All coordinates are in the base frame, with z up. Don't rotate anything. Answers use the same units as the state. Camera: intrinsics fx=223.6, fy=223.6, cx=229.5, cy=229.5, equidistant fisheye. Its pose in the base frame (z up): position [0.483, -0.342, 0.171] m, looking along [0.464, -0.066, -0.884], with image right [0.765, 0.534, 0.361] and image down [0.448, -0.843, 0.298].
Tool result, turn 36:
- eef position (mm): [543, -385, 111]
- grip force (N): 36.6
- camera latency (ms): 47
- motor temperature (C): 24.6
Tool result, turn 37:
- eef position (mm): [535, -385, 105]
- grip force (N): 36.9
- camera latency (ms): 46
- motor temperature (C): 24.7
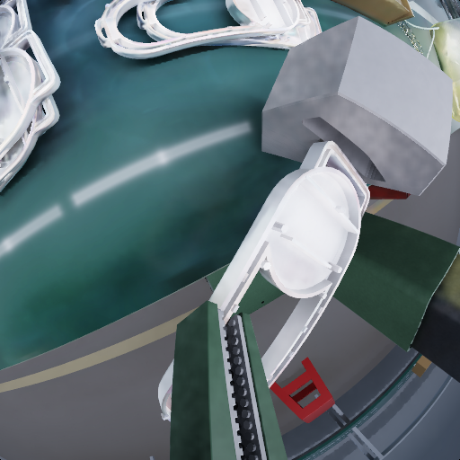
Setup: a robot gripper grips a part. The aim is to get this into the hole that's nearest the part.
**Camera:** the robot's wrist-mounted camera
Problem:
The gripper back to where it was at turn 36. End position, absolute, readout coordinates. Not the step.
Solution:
[543, -385, 111]
